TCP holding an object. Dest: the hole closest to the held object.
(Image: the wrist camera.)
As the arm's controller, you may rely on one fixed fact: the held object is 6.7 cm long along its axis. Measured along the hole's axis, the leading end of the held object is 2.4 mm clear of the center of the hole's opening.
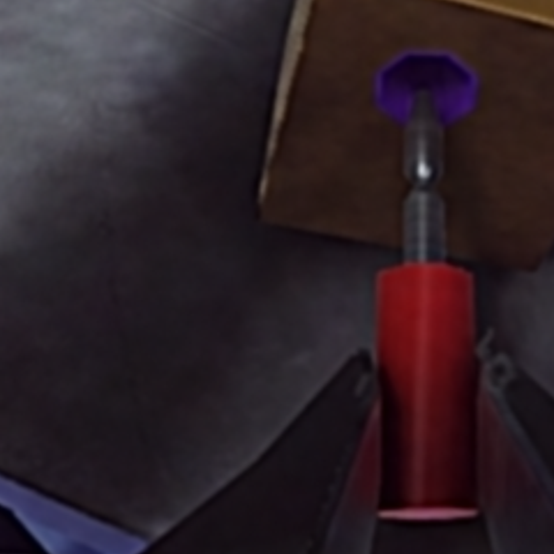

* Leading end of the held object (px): [423, 92]
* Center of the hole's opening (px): [425, 90]
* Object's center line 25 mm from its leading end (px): [424, 234]
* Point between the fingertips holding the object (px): [425, 383]
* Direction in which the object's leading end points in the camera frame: [-0.03, -0.92, 0.39]
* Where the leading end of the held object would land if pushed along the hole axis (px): [423, 82]
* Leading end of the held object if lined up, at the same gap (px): [425, 100]
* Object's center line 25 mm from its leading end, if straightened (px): [421, 209]

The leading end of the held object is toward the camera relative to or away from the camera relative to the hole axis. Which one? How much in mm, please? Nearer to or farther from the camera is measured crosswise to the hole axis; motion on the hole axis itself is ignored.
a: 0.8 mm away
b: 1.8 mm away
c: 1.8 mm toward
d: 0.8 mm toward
c

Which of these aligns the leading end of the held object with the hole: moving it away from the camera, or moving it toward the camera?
Away

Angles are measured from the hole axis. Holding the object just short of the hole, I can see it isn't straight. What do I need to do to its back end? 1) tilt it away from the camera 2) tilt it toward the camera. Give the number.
2

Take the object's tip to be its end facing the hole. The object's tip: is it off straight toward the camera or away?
Toward, by 16°.

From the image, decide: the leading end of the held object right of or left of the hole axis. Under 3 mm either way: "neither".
neither

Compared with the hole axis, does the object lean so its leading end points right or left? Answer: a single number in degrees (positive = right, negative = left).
-1

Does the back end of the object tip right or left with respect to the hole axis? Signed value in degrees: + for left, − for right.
-1
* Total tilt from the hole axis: 16 deg
